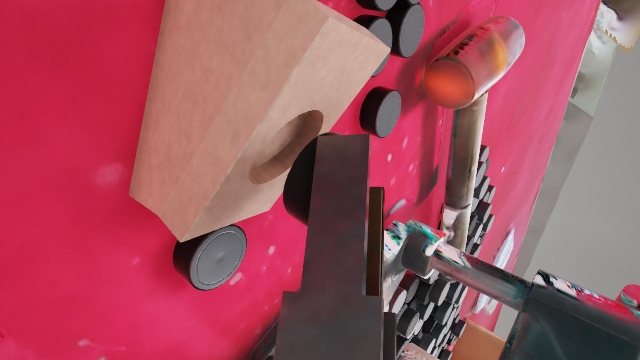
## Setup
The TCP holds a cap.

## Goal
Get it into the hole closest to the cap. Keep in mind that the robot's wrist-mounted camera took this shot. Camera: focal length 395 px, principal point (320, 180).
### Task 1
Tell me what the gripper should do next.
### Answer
Tilt the cap's rear end 13.8° left and 11.6° farther from the camera, pivoting on its leading end. Then push it straight in.
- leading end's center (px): (312, 173)
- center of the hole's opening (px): (287, 148)
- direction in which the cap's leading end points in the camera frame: [-0.79, -0.45, 0.42]
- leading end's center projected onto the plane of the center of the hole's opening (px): (287, 148)
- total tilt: 17.9°
